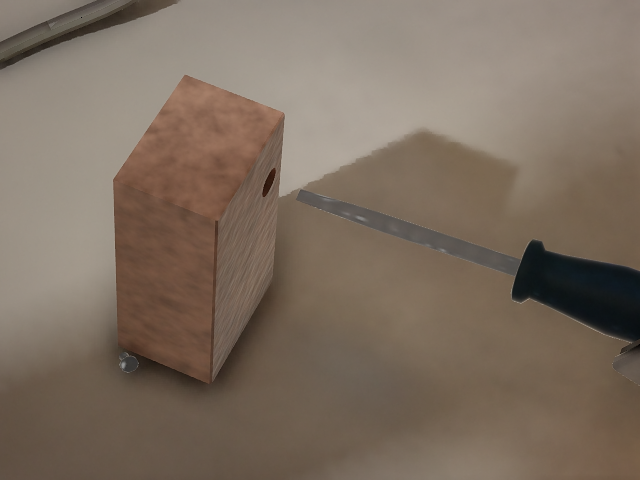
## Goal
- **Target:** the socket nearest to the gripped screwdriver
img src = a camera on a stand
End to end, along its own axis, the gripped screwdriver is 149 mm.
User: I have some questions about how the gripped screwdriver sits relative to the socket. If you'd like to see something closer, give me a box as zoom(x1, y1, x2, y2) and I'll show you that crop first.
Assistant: zoom(240, 130, 440, 330)
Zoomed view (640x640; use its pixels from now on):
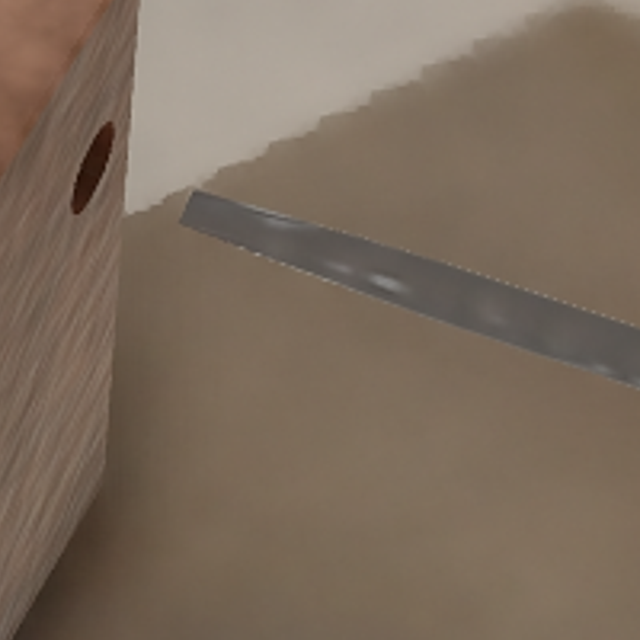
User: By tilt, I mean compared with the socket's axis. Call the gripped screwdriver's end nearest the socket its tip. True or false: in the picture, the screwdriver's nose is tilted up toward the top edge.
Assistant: False
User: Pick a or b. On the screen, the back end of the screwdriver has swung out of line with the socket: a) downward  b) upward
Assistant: b
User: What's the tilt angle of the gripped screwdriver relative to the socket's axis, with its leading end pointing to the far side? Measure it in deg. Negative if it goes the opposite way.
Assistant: -1
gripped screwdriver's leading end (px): (186, 206)
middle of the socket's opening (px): (92, 168)
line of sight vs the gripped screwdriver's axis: 79 deg
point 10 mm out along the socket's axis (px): (196, 208)
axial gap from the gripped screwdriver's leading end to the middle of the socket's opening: 9.2 mm
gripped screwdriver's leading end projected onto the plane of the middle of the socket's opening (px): (92, 169)
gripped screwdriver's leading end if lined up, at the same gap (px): (187, 205)
